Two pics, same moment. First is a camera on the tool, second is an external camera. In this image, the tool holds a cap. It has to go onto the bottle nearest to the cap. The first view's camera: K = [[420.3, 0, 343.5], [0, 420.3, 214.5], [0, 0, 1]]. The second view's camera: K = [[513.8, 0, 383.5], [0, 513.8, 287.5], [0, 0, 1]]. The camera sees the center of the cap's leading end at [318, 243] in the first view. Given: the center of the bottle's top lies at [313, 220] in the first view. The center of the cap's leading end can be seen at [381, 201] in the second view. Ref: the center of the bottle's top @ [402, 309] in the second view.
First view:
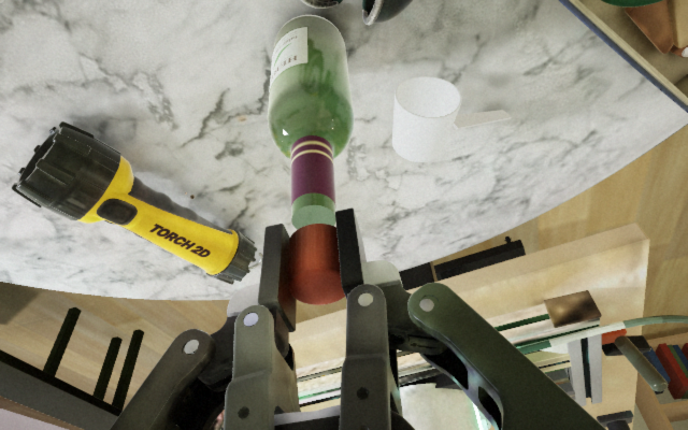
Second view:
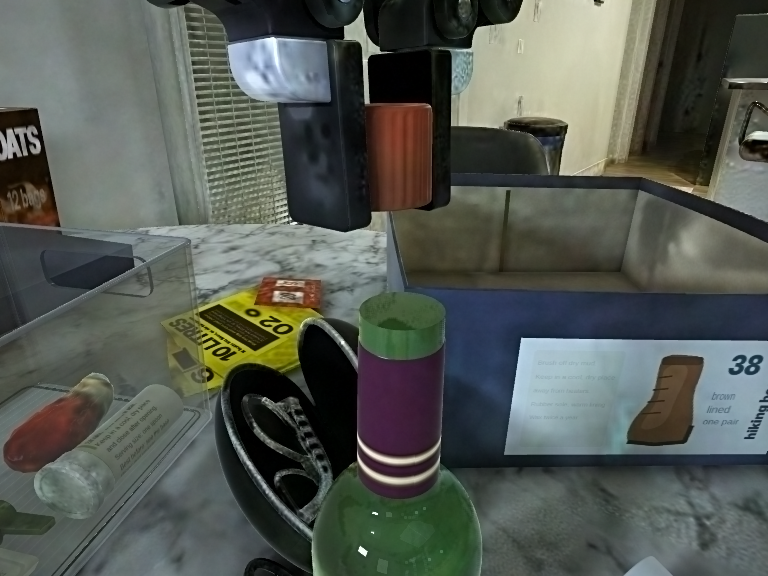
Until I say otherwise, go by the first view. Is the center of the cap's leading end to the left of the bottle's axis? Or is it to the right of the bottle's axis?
right
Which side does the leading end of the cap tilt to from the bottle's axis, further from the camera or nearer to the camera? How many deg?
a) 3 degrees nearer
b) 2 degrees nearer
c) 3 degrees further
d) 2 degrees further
c
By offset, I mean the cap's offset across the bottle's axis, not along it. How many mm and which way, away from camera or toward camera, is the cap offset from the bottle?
12.3 mm toward the camera.
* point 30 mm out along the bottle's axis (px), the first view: [315, 274]
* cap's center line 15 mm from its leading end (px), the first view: [319, 273]
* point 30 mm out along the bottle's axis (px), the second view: [405, 183]
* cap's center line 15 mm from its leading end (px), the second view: [380, 136]
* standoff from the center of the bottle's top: 23.3 mm
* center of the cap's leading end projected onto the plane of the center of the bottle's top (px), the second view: [381, 290]
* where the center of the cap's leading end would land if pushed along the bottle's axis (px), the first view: [316, 201]
